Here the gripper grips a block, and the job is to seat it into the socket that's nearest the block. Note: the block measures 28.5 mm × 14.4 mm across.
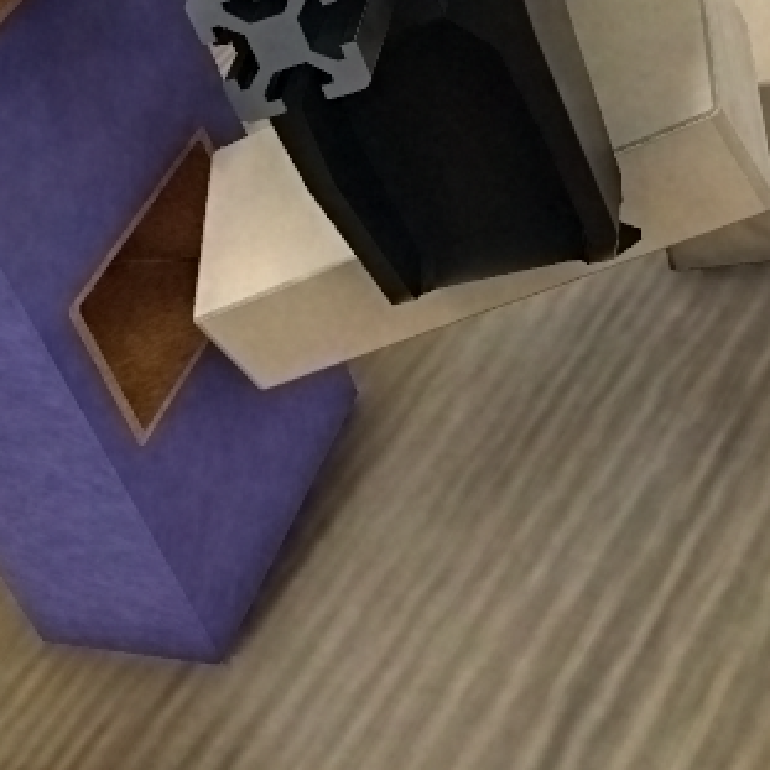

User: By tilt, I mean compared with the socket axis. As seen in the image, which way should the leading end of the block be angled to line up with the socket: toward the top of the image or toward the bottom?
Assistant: top

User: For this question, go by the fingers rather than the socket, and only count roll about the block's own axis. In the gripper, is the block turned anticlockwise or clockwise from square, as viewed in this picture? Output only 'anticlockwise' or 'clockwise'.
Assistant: anticlockwise

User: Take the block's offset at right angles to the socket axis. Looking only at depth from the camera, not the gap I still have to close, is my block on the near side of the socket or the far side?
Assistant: It's on the near side.

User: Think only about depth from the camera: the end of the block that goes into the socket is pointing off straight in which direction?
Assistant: Toward the camera

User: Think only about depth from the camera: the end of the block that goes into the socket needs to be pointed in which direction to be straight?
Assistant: Away from the camera

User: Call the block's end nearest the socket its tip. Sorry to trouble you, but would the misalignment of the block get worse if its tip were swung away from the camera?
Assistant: No

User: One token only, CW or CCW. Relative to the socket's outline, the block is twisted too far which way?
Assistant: CCW

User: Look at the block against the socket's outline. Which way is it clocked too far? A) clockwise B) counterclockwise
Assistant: B

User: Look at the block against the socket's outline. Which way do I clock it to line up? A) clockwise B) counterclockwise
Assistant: A

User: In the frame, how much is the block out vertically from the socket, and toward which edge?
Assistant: 1.2 mm, toward the top edge

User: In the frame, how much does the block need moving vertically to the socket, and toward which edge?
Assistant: 1.2 mm, toward the bottom edge
